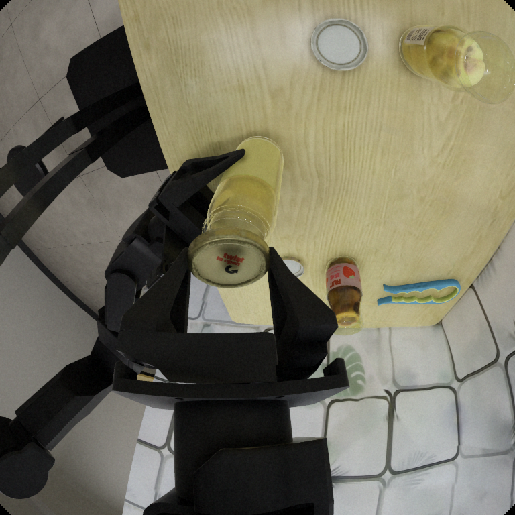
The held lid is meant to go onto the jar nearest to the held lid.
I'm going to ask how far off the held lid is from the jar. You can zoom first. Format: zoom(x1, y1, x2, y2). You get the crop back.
zoom(160, 170, 310, 320)
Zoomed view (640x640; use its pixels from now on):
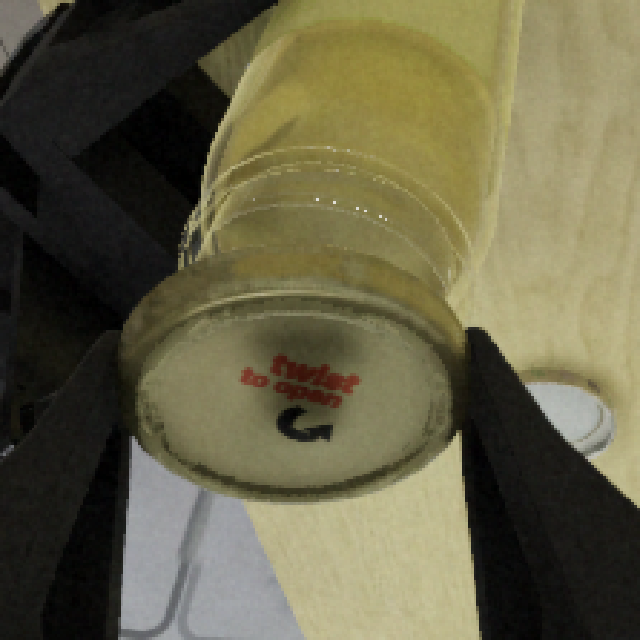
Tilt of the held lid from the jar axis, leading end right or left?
left
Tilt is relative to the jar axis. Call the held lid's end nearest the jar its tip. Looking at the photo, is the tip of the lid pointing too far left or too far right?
It's pointing too far left.
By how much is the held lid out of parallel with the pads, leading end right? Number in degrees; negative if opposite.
0
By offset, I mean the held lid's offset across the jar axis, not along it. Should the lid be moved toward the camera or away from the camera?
away from the camera
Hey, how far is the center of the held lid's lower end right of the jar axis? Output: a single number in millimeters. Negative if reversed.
-1.1
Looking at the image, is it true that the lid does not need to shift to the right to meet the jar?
No
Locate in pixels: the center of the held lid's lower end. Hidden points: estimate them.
[293, 370]
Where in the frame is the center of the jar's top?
[318, 308]
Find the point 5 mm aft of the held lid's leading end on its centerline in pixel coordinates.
[293, 394]
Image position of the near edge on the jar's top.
[349, 201]
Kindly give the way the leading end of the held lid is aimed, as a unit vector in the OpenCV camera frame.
[-0.07, -0.76, 0.64]
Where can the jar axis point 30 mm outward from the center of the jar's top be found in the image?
[279, 449]
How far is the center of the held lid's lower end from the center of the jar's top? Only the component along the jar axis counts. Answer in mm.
16.3 mm
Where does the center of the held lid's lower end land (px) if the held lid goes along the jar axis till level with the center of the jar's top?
[314, 298]
